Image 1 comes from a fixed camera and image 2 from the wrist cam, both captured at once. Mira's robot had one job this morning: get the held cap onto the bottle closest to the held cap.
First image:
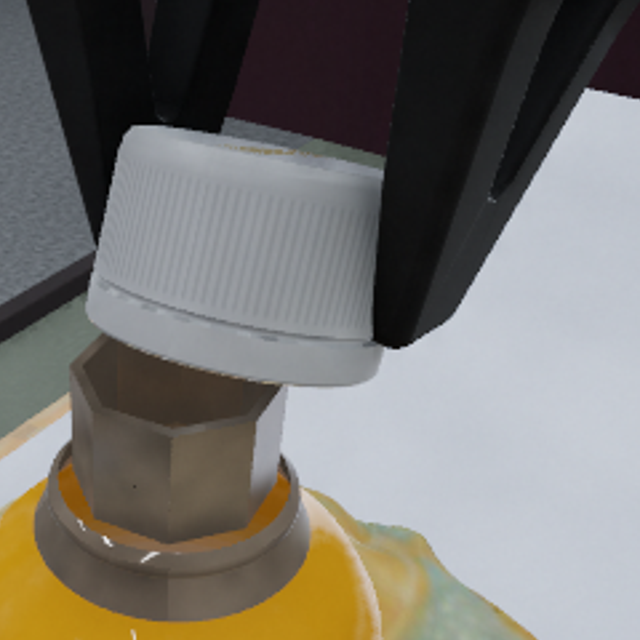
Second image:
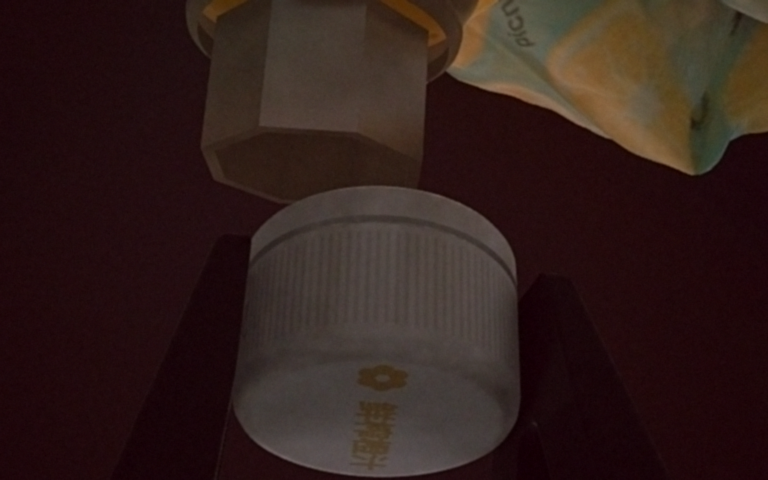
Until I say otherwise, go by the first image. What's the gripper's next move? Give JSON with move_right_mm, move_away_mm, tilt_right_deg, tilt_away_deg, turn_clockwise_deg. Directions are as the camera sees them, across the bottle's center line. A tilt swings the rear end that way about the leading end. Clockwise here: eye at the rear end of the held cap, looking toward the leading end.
{"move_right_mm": -5.5, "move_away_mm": 8.4, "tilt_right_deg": -9, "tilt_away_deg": -19, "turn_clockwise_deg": 0}
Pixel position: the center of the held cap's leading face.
(230, 339)
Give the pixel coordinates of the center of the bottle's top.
(178, 370)
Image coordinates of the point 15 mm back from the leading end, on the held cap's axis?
(263, 195)
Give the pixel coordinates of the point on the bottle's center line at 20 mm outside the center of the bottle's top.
(185, 212)
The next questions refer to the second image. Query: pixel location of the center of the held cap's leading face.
(380, 272)
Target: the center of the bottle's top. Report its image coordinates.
(313, 171)
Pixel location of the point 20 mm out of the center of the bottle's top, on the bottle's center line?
(298, 345)
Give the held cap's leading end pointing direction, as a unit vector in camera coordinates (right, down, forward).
[0.02, -0.79, 0.61]
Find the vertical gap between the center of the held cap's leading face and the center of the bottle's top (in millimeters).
10 mm
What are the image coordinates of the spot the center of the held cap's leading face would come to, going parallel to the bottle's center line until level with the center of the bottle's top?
(385, 192)
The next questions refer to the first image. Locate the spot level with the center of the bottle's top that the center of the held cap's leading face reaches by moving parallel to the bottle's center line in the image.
(224, 414)
